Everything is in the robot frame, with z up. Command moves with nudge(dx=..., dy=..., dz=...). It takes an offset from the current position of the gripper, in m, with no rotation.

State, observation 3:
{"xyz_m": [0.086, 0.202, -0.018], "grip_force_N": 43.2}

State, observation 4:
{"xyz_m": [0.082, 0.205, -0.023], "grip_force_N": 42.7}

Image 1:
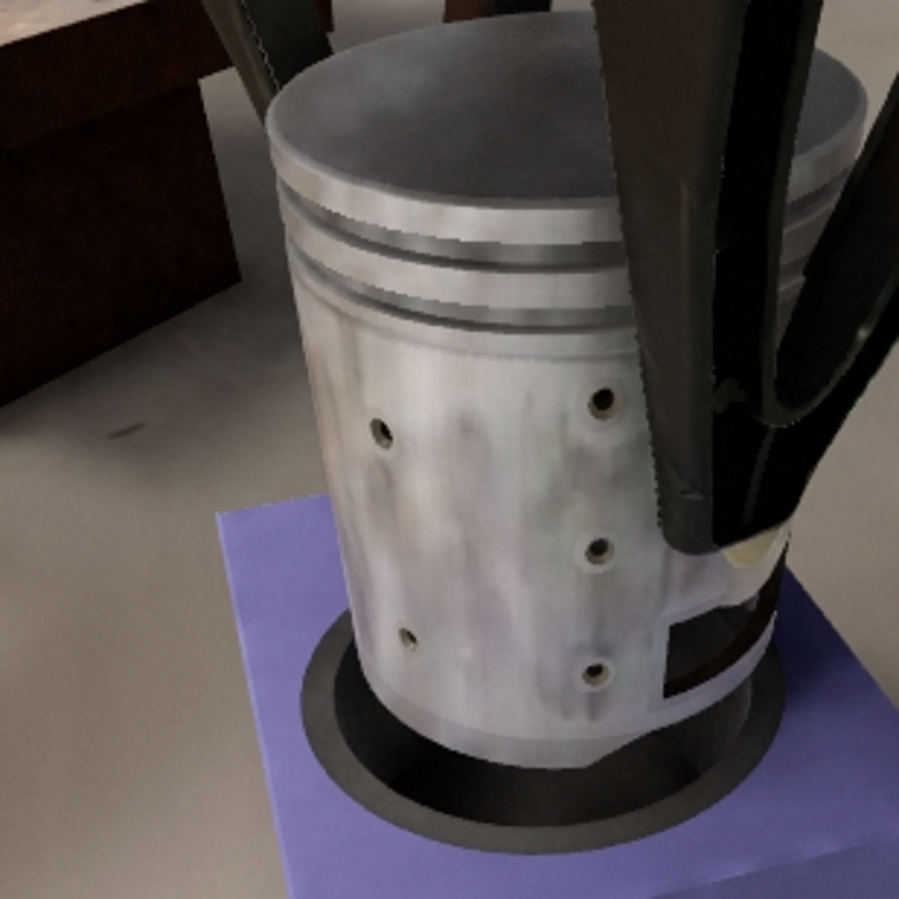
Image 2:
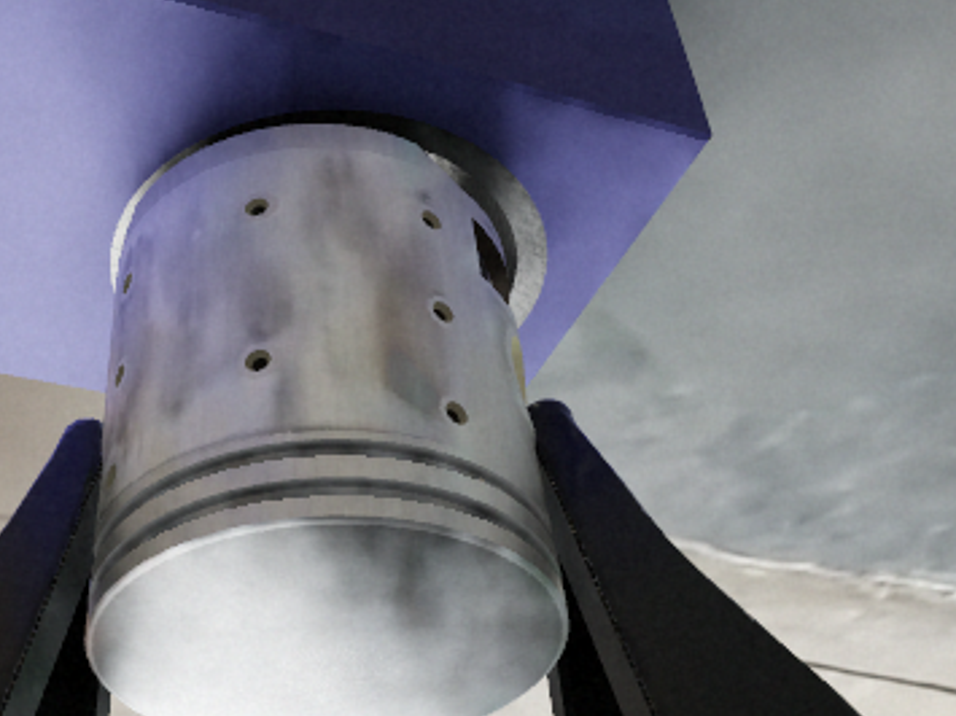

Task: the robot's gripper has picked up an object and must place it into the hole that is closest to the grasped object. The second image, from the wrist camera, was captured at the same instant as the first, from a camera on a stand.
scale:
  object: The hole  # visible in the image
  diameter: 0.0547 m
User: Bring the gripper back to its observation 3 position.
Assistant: nudge(dx=0.004, dy=-0.003, dz=0.005)
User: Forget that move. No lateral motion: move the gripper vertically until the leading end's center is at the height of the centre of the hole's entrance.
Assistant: nudge(dx=0.000, dy=0.000, dz=-0.004)
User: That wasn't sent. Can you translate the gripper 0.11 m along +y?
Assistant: nudge(dx=0.000, dy=0.110, dz=0.000)
